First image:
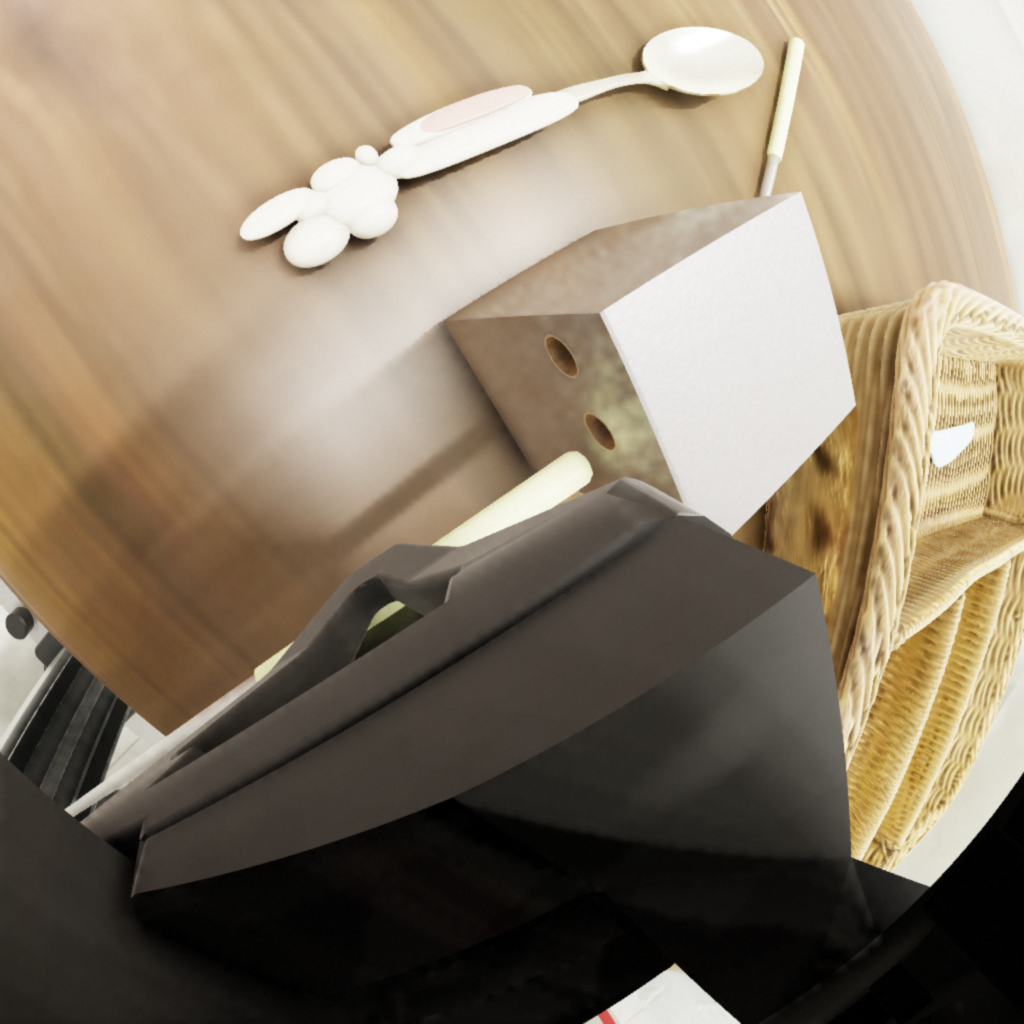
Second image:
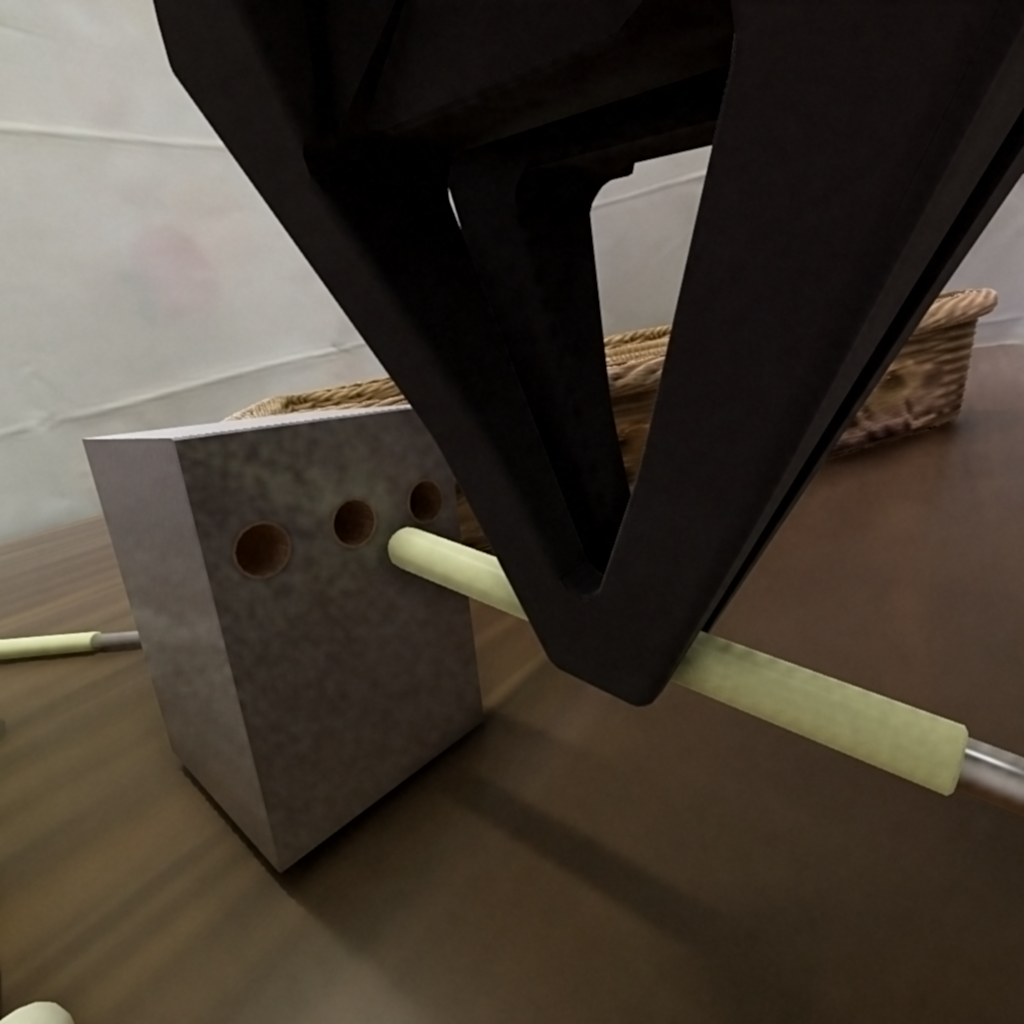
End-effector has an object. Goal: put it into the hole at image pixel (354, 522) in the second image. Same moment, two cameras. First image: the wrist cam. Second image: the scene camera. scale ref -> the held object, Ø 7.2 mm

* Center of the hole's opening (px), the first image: (599, 432)
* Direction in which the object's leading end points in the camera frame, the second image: [-0.75, -0.20, 0.63]
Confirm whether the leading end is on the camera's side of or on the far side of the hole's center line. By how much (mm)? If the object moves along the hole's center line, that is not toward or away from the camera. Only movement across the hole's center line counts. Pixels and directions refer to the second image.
Far side, 8.1 mm
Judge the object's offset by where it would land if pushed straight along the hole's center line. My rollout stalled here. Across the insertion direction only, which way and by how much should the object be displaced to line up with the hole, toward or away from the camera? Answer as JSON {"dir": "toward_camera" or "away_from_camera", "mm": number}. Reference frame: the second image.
{"dir": "toward_camera", "mm": 8.1}
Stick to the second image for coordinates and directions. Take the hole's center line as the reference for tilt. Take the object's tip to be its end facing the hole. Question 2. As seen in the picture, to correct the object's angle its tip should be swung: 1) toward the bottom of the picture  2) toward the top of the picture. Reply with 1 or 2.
1
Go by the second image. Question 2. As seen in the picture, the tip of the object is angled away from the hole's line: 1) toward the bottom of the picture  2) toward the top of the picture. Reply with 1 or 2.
2
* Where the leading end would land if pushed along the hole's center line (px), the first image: (597, 453)
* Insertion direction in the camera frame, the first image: [0.78, -0.61, 0.16]
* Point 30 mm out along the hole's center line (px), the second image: (476, 544)
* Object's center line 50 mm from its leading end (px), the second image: (650, 642)
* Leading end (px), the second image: (399, 544)
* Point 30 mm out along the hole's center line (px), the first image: (468, 533)
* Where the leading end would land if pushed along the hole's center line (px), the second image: (389, 542)
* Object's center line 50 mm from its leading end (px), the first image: (373, 606)
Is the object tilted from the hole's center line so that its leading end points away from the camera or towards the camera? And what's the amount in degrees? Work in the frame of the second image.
Towards, 2°
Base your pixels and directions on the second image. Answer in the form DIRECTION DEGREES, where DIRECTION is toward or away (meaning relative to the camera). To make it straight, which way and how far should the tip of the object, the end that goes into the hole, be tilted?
away 2
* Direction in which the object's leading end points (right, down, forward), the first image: [0.83, -0.56, 0.06]
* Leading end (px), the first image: (586, 461)
